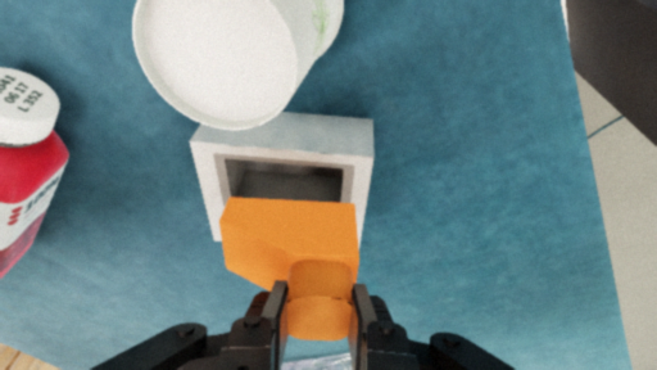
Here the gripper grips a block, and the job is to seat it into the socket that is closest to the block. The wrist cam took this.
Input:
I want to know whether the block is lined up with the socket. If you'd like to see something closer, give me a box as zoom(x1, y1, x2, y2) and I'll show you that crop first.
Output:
zoom(180, 80, 420, 320)
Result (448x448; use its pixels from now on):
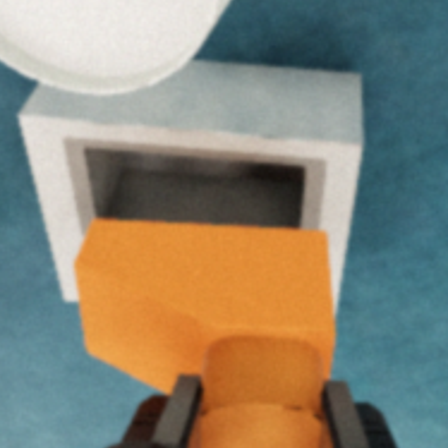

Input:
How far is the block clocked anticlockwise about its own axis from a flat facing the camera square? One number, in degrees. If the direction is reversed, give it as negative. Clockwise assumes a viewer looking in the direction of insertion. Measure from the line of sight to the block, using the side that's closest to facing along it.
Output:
6.4

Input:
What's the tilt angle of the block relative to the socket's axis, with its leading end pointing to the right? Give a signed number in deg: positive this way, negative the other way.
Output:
-2.2

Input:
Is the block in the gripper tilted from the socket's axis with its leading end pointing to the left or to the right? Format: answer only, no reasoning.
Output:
Left

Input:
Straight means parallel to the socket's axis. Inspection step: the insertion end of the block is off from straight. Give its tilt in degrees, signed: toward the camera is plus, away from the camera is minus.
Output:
-7.7°

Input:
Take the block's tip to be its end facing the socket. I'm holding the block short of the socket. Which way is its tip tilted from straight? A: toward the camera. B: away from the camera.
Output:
B

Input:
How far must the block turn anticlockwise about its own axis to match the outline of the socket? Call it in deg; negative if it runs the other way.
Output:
0.2
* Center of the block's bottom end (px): (209, 269)
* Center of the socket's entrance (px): (196, 201)
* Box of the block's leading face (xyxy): [90, 217, 327, 316]
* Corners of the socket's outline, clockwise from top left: (83, 146), (306, 166), (298, 249), (98, 231)
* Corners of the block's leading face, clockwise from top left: (90, 217), (327, 230), (317, 316), (101, 306)
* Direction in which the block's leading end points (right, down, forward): [0.01, -0.56, 0.83]
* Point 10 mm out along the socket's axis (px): (190, 222)
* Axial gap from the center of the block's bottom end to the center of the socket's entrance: 28 mm
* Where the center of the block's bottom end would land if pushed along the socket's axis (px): (223, 204)
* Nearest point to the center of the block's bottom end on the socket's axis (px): (179, 265)
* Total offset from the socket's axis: 9 mm
